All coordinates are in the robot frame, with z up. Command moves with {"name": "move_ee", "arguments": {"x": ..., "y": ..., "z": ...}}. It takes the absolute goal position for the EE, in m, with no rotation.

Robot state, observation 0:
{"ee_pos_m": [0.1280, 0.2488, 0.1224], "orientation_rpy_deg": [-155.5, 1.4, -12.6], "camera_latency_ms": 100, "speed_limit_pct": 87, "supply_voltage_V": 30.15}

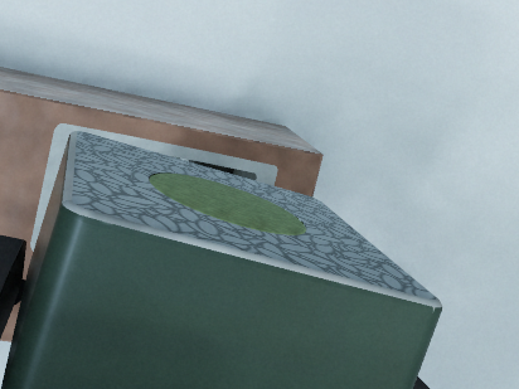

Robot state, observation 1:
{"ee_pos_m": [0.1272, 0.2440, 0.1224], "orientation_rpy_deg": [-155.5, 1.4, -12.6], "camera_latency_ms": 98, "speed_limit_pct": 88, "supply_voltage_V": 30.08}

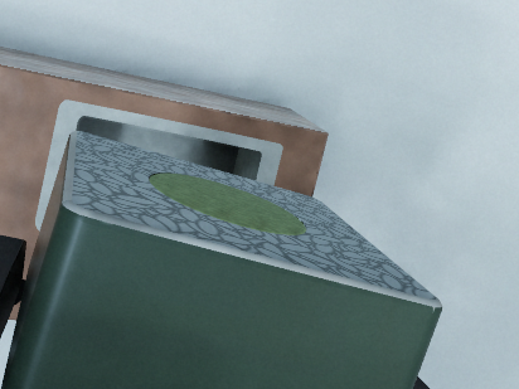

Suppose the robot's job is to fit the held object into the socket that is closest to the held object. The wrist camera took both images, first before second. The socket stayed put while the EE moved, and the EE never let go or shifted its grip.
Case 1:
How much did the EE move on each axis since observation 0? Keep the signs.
[-0.0008, -0.0048, 0.0000]
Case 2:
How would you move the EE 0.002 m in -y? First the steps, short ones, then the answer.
Now at [0.1272, 0.2440, 0.1224]
Move by [0.0000, -0.0020, 0.0000]
x: 0.1272 + 0.0000 = 0.1272
y: 0.2440 - 0.0020 = 0.2420
z: 0.1224 + 0.0000 = 0.1224
Answer: {"name": "move_ee", "arguments": {"x": 0.1272, "y": 0.2420, "z": 0.1224}}
